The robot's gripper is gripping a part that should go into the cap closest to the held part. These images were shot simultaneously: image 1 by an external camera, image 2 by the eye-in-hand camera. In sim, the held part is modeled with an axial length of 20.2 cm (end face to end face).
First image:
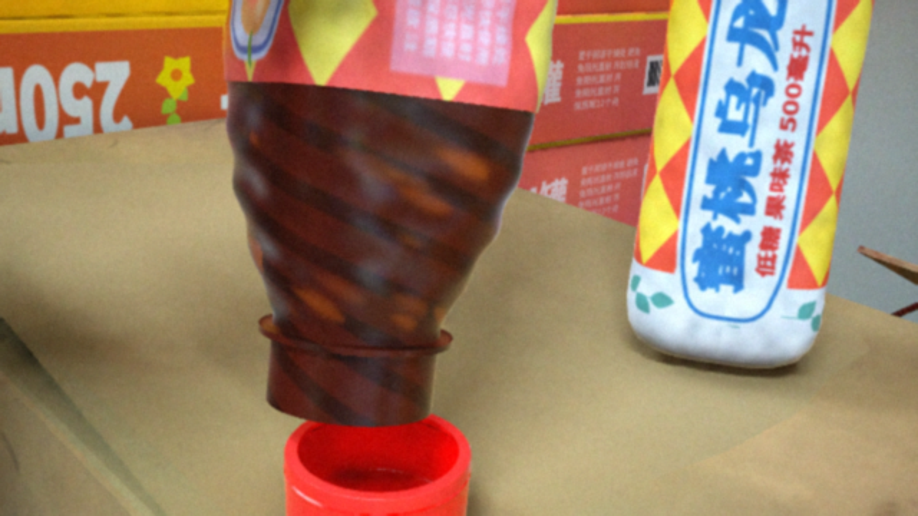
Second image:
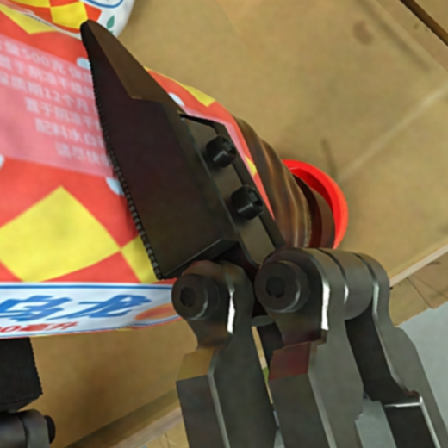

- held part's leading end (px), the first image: (349, 402)
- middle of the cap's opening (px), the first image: (378, 448)
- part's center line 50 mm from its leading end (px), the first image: (372, 158)
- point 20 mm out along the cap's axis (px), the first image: (381, 363)
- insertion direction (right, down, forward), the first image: [-0.06, 0.94, 0.33]
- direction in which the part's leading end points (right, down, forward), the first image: [-0.10, 0.99, 0.11]
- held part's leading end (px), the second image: (288, 230)
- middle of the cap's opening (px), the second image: (285, 212)
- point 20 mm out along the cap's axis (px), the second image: (269, 210)
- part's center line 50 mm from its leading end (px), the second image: (203, 216)
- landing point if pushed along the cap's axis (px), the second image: (298, 230)
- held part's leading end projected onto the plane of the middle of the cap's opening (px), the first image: (348, 459)
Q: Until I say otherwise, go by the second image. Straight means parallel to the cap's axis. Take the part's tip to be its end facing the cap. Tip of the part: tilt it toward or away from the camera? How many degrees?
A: Away, 13°
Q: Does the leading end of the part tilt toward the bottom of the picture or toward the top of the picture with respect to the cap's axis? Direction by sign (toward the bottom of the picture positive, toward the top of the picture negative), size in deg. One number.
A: +4
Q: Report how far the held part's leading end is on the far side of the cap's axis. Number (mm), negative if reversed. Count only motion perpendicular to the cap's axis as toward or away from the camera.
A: -5.0
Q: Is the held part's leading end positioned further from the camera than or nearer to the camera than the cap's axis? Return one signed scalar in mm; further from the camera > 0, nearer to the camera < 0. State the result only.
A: -5.0
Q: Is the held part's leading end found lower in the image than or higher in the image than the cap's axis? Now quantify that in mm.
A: lower, 6.3 mm
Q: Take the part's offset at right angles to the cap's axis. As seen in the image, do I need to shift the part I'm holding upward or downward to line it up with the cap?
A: upward
